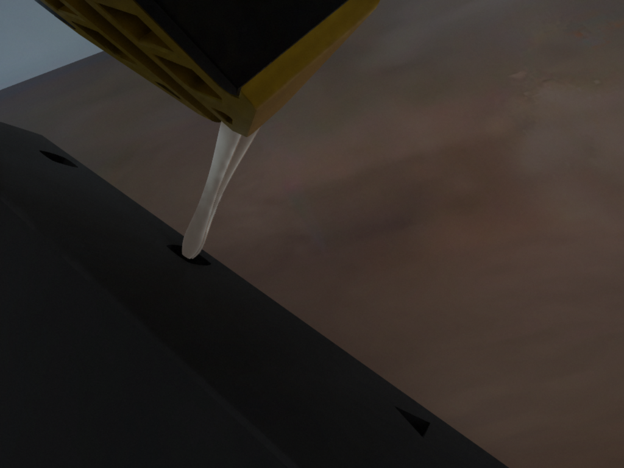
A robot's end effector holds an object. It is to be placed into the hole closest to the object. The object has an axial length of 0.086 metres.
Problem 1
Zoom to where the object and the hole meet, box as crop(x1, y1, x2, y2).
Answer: crop(140, 170, 280, 310)
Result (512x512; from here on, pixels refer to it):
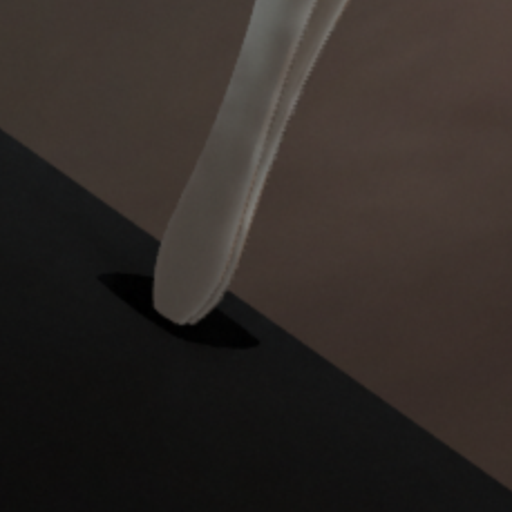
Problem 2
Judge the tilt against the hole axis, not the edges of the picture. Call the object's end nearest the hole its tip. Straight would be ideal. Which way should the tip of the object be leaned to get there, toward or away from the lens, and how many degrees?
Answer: Toward the lens, 2°
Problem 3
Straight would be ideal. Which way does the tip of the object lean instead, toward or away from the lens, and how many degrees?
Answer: Away from the lens, 2°
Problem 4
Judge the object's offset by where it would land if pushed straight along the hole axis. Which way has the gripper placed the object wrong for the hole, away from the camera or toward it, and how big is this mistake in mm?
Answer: Toward the camera, 2 mm.
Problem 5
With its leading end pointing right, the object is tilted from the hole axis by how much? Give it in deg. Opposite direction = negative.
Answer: 4
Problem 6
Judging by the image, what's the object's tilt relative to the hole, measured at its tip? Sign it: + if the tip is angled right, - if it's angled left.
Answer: 4°
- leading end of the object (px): x=175, y=315
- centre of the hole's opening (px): x=179, y=310
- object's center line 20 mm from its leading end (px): x=276, y=61
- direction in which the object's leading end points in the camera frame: [-0.41, 0.90, 0.16]
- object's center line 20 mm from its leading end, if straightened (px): x=294, y=67
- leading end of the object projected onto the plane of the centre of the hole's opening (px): x=173, y=317
